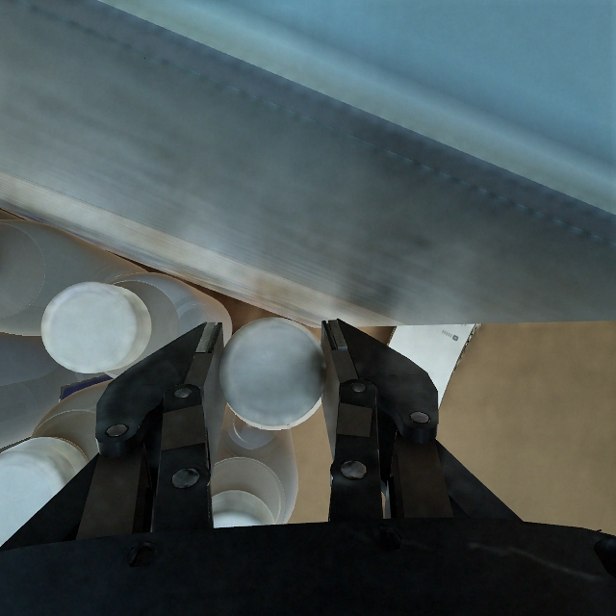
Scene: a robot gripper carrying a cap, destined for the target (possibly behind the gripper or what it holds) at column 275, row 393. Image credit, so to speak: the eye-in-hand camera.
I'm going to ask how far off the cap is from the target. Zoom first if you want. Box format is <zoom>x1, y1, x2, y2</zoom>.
<zoom>180, 250, 380, 450</zoom>
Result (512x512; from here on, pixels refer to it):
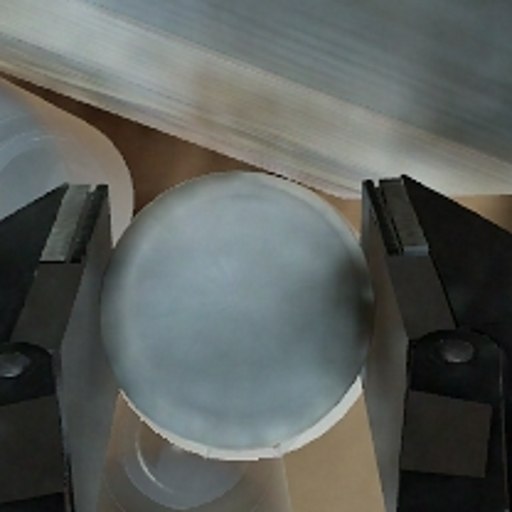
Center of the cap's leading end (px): (238, 320)
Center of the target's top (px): (243, 365)
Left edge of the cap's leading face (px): (111, 321)
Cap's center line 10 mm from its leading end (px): (238, 310)
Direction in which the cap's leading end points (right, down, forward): [-0.08, 0.28, 0.96]
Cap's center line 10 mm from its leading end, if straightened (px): (238, 330)
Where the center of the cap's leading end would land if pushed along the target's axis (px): (239, 312)

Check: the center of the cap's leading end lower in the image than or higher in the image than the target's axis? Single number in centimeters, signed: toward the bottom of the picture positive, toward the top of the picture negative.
-0.72

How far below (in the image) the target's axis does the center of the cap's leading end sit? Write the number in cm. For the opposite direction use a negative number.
-0.72

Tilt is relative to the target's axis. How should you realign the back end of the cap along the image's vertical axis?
Tilt it down

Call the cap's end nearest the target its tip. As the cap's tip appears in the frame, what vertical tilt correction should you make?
Tip tilted up

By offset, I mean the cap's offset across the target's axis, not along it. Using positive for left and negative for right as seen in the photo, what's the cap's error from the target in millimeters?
+0.7 mm

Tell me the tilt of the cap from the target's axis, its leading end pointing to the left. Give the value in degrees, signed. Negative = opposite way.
-0.3
